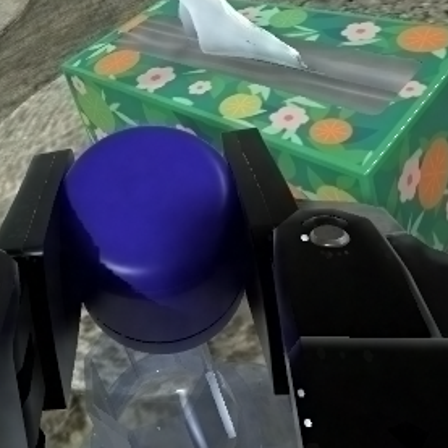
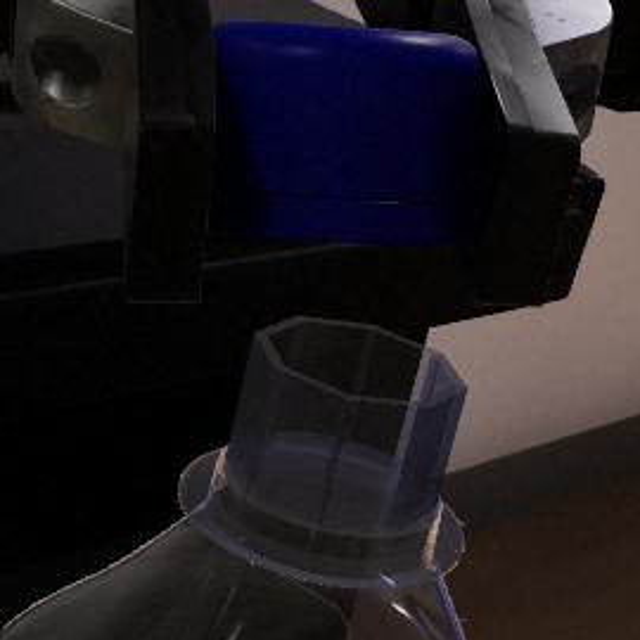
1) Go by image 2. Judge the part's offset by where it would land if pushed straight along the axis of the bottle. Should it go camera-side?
No.

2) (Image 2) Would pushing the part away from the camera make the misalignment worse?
No

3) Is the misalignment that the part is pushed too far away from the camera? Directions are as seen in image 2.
No

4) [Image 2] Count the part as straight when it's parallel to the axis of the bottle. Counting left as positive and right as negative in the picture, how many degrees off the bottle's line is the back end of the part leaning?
11°

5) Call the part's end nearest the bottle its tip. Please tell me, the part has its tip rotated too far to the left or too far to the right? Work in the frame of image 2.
Too far to the right.

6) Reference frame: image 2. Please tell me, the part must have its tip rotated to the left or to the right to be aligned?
To the left.

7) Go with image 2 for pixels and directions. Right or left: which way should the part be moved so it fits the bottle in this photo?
right

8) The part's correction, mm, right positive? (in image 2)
6.2 mm

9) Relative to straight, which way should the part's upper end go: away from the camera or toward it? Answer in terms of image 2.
Its upper end should go toward the camera.
